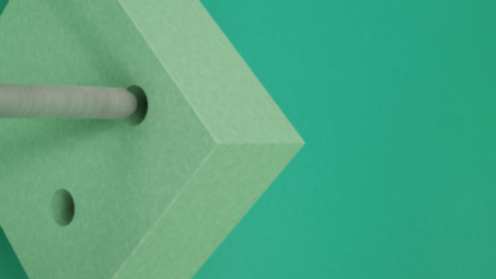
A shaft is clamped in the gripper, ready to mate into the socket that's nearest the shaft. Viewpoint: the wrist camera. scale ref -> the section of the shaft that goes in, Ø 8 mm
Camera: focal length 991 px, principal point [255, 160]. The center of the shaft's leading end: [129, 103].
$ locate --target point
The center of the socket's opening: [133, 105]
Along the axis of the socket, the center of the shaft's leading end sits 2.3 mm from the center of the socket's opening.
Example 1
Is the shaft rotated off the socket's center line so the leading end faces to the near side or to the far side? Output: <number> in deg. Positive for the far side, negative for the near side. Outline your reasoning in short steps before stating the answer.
Leading end at [129, 103]
30 mm back along its center line: [49, 101]
If it were straight, that would be at [35, 100]
The difference has a component of 12.5 px to the near side
At about 2.6 px/mm, that's 12.5 / 2.6 = 4.8 mm
Its tail end leans asin(4.8 / 30) = 9° that way, so its leading end points to the far side
=> 9
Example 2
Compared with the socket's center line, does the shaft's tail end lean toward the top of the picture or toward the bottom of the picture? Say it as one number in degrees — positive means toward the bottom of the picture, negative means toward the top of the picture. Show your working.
Leading end at [129, 103]
30 mm back along its center line: [49, 101]
If it were straight, that would be at [35, 100]
The difference has a component of 0.6 px toward the bottom of the picture
At about 4.21 px/mm, that's 0.6 / 4.21 = 0.1 mm
Its tail end leans asin(0.1 / 30) = 0° that way
=> 0
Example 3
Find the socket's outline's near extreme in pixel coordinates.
[147, 105]
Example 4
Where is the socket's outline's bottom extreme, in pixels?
[133, 125]
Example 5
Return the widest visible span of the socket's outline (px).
41 px
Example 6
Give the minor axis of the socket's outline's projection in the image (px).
27 px
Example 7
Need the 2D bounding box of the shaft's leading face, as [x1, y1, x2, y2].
[119, 91, 138, 115]
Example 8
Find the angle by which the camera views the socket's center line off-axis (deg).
48 deg
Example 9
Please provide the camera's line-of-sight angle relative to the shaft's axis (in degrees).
39 deg
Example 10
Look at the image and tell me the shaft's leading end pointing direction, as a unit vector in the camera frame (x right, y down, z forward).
[0.52, -0.03, 0.85]
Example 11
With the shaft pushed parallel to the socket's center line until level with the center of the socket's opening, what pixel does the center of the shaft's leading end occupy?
[135, 103]
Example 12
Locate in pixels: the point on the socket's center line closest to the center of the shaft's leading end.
[127, 105]
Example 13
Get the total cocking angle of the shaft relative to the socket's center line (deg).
9 deg
